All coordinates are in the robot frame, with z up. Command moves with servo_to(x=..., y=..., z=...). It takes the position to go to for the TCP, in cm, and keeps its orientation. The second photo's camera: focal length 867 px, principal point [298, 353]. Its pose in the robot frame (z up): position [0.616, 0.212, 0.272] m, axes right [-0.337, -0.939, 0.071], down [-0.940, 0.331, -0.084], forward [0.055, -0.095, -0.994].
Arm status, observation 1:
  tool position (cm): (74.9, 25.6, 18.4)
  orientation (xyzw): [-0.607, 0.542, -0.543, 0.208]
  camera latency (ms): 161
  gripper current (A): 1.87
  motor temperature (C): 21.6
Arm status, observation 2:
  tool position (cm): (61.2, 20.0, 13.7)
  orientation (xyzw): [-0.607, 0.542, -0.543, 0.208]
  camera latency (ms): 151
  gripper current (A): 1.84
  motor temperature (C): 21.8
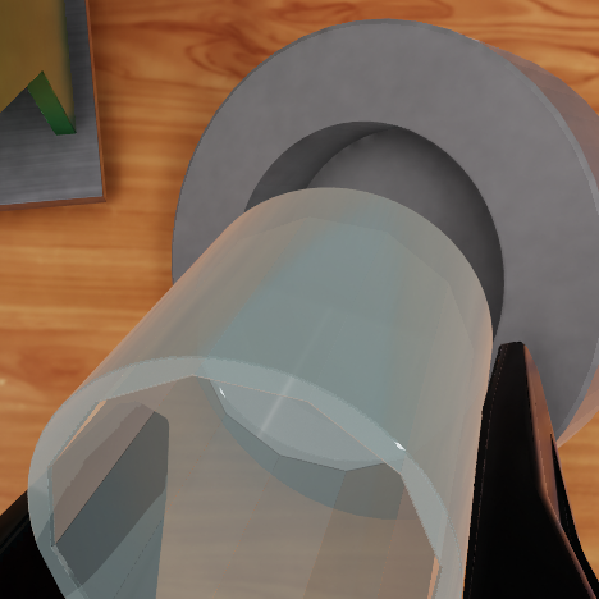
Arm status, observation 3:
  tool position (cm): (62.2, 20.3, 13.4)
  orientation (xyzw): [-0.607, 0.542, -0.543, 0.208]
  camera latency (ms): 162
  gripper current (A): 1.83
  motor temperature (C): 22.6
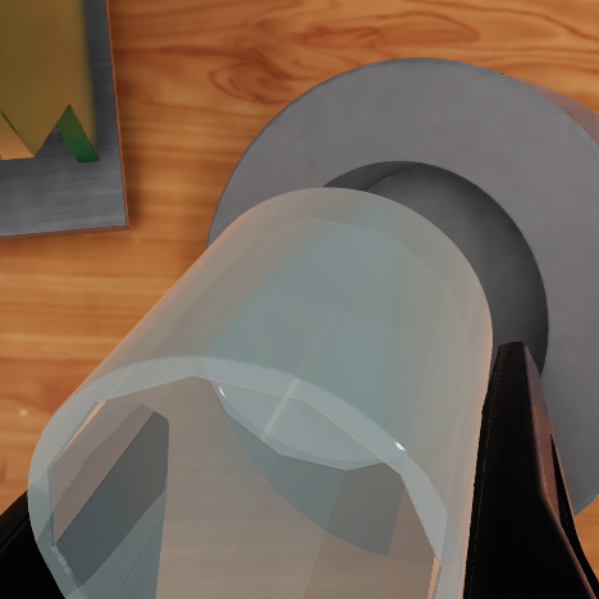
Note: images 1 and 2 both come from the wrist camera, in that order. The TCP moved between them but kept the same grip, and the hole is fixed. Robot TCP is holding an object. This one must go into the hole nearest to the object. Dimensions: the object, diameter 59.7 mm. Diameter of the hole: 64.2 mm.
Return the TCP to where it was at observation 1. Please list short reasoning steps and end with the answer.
Now at (62.2, 20.3, 13.4)
Move by (12.7, 5.3, 5.0)
x: 62.2 + 12.7 = 74.9
y: 20.3 + 5.3 = 25.6
z: 13.4 + 5.0 = 18.4
Answer: servo_to(x=74.9, y=25.6, z=18.4)

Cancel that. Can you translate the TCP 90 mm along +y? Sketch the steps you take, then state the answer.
Now at (62.2, 20.3, 13.4)
Move by (0.0, 9.0, 0.0)
x: 62.2 + 0.0 = 62.2
y: 20.3 + 9.0 = 29.3
z: 13.4 + 0.0 = 13.4
Answer: servo_to(x=62.2, y=29.3, z=13.4)

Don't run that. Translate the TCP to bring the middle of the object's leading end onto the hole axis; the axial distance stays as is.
servo_to(x=62.1, y=19.9, z=13.8)
